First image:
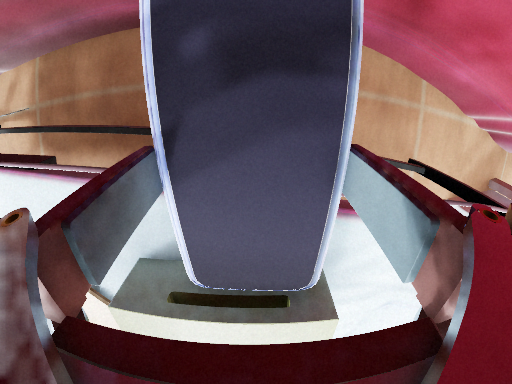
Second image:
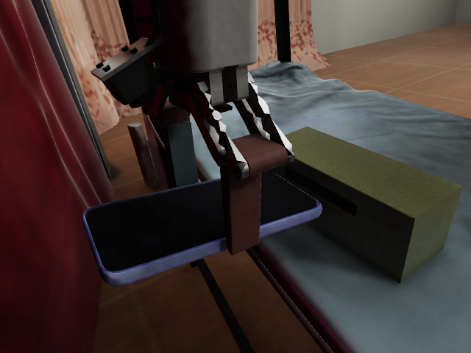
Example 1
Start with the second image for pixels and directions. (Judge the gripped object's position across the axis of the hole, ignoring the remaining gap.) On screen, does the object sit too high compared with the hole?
Yes

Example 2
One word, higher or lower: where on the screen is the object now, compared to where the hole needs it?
higher

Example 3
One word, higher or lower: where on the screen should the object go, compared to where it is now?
lower

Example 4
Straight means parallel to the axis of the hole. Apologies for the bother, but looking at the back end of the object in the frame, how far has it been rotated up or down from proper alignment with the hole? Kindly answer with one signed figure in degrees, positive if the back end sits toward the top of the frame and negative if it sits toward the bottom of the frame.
+8°

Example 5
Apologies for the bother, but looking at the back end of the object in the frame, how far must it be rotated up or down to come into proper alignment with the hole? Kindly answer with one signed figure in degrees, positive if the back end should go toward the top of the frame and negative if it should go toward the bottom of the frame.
-8°

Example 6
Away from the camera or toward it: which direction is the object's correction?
Toward the camera.

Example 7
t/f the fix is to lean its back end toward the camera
false

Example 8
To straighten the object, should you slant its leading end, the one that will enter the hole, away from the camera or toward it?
toward
